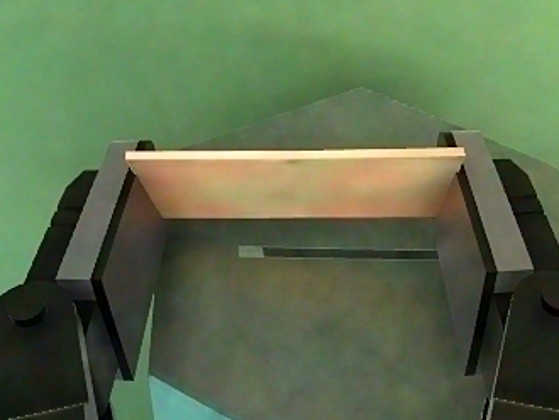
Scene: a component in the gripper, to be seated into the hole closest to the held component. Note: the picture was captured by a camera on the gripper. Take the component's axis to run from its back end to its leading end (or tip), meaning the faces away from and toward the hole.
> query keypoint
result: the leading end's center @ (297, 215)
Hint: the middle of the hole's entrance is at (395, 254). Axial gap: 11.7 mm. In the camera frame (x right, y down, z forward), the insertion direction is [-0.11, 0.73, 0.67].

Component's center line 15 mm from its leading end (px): (291, 183)
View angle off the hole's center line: 40.2 deg
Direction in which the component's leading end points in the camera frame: [0.08, 0.46, 0.89]
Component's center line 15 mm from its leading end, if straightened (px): (308, 156)
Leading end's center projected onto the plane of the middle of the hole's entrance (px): (290, 254)
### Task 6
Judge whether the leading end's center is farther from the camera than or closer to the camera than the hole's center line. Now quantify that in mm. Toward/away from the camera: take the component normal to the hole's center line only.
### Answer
7 mm closer
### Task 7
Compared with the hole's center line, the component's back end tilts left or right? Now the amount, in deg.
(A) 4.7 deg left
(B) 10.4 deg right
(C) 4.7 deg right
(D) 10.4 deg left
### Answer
A
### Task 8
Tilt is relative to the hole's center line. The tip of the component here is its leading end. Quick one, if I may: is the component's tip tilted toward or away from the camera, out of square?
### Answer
Away
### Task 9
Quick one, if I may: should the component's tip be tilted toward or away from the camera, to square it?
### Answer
Toward
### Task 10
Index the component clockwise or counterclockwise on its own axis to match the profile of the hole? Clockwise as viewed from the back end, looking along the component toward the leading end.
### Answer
Counterclockwise
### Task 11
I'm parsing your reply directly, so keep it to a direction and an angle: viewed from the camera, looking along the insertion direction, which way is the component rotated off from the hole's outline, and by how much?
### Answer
clockwise 3.8°
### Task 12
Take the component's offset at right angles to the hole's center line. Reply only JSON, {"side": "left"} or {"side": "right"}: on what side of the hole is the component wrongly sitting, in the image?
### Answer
{"side": "left"}
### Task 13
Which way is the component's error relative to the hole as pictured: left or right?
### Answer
Left
